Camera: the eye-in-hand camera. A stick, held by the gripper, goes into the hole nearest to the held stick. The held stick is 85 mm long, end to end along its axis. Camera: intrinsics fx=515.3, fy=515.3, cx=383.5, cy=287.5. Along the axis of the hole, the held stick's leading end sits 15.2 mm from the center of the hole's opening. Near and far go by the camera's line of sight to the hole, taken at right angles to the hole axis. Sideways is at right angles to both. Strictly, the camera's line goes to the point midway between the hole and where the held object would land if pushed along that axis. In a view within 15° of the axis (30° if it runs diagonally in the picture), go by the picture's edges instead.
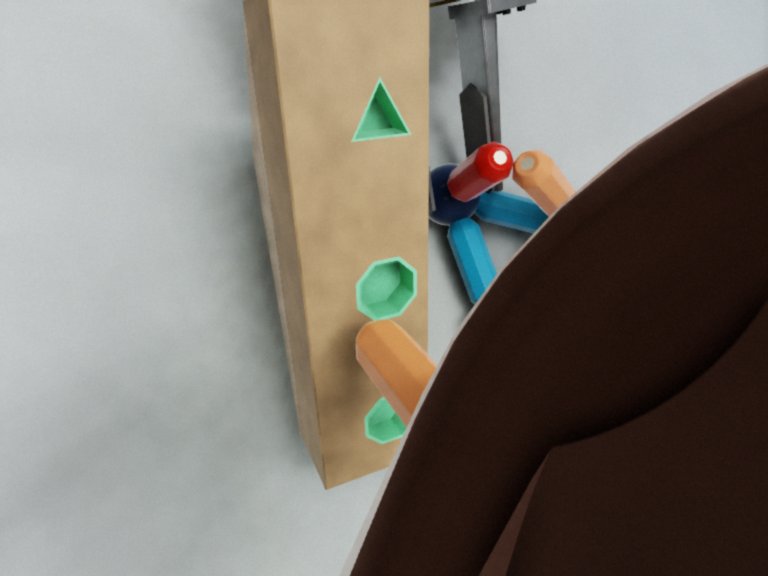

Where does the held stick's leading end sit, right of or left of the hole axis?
left

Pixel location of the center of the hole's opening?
[387, 289]

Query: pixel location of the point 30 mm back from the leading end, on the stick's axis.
[413, 383]

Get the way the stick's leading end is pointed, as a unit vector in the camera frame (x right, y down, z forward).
[-0.42, -0.40, 0.82]

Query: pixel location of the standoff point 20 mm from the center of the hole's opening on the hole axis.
[412, 313]

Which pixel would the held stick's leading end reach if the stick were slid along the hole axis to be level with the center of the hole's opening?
[356, 315]

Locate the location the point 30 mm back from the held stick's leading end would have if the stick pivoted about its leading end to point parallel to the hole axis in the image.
[413, 383]

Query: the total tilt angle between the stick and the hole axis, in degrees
0°
